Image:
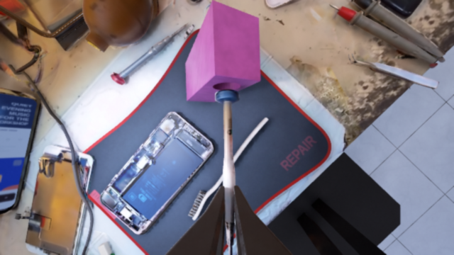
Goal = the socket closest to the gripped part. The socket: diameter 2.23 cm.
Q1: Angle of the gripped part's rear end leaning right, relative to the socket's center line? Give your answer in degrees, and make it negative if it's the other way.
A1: -1

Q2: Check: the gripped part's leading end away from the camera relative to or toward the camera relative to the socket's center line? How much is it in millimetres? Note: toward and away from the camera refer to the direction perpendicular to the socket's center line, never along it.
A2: Unclear from this view: probably between 8.0 mm toward and 4.0 mm away. A closer look or another angle would help.

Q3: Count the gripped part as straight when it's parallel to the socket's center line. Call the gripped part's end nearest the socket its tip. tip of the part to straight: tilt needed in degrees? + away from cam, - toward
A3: -7°

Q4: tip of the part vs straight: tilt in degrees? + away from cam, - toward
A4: +7°
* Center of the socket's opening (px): (226, 86)
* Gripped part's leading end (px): (227, 91)
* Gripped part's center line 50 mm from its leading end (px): (228, 157)
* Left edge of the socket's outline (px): (212, 87)
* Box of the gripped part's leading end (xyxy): [216, 87, 238, 95]
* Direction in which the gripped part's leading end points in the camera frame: [-0.01, -0.99, 0.11]
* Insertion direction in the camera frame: [-0.03, -1.00, -0.02]
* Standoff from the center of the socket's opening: 4.7 mm
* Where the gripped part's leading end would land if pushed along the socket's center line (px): (227, 85)
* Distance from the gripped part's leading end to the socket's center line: 3.1 mm
